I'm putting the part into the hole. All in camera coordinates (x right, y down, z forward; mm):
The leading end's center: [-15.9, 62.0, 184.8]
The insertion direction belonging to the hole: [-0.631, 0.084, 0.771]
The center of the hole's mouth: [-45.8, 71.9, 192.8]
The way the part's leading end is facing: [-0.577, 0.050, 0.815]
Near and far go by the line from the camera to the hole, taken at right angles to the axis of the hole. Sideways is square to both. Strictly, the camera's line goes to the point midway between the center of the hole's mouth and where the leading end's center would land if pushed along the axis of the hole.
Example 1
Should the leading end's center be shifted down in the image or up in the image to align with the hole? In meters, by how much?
Down, 0.016 m

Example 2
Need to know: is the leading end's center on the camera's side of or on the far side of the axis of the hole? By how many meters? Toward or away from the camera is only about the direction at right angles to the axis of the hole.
Far side, 0.012 m

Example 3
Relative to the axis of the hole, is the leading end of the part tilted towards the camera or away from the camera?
Away

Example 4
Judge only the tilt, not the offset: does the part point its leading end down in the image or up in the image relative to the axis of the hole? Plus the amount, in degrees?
Up, 3.6°
